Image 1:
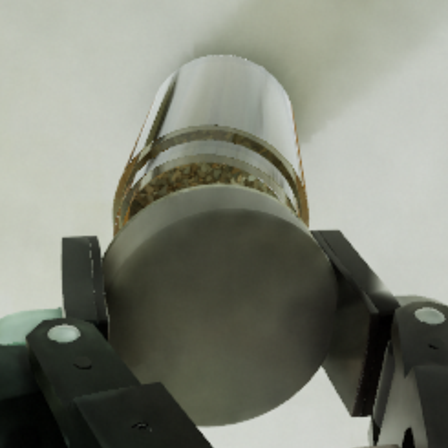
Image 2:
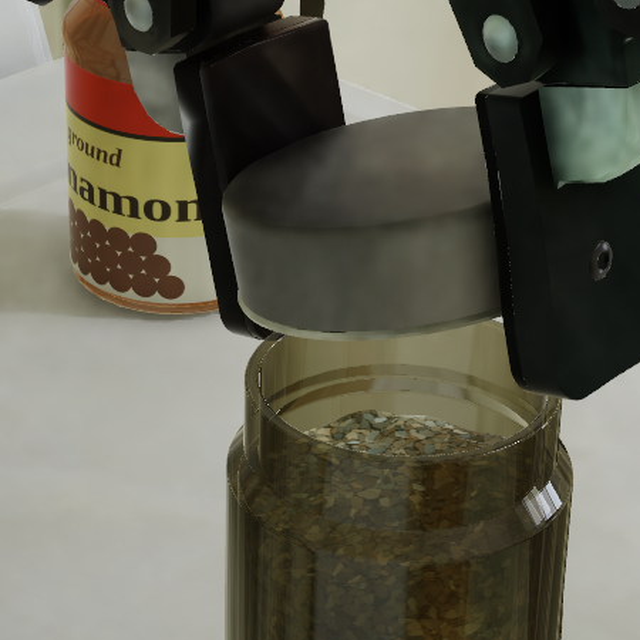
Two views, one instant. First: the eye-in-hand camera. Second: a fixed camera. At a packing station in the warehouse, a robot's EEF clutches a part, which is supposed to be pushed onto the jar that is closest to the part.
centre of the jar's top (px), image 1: [207, 245]
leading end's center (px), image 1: [209, 294]
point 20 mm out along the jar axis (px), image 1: [200, 291]
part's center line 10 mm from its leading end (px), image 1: [219, 318]
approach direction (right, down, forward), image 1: [0.24, -0.34, 0.91]
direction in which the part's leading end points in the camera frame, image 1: [0.00, -0.31, 0.95]
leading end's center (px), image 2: [421, 268]
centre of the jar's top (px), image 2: [403, 376]
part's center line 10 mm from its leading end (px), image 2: [408, 191]
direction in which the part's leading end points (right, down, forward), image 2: [0.16, 0.92, 0.35]
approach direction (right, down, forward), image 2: [-0.05, 0.88, 0.48]
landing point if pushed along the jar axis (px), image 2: [417, 360]
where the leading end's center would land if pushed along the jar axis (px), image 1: [213, 264]
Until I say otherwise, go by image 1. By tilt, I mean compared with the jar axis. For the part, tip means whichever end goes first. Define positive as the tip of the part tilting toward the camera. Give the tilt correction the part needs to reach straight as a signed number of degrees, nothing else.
3
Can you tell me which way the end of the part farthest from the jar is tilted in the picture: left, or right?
Right
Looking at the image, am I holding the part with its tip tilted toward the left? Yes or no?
Yes
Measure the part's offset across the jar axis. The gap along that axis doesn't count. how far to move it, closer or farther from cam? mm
closer, 4.1 mm
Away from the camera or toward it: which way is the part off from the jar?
away
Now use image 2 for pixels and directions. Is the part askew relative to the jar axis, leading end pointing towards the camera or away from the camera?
towards
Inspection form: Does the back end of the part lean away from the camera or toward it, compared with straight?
The back end leans 7° away from the camera.
